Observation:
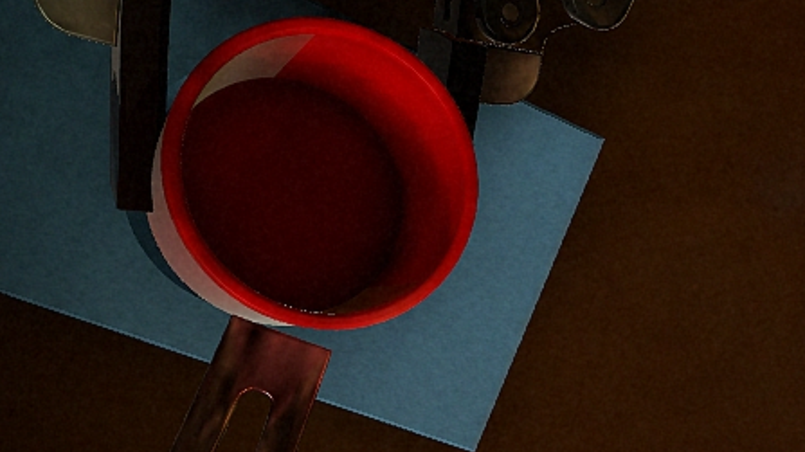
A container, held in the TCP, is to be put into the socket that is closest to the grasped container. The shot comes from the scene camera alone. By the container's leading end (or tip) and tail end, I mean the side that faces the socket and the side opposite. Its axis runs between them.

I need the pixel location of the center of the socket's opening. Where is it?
(258, 189)

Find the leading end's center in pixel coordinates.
(286, 198)

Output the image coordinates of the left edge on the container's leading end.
(143, 195)

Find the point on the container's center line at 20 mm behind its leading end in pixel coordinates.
(310, 186)

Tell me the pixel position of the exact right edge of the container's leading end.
(409, 201)

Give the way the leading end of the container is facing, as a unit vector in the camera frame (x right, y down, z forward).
[-0.52, -0.01, 0.86]

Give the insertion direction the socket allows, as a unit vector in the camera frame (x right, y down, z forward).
[-0.28, -0.16, 0.95]

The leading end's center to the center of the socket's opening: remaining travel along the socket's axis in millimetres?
Hard to tell when looking along the axis: roughly 23 to 46 mm. A side view would settle it.

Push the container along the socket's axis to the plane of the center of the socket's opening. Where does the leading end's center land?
(293, 195)

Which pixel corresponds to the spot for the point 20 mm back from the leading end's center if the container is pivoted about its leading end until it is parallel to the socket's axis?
(279, 201)

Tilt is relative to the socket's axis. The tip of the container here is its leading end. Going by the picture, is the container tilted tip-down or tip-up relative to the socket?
tip-down

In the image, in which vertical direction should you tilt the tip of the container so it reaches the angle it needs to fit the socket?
Up

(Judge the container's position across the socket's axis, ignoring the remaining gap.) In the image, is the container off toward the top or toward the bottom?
Bottom

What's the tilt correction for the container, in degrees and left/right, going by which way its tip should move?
15° right

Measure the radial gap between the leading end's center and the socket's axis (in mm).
7.2
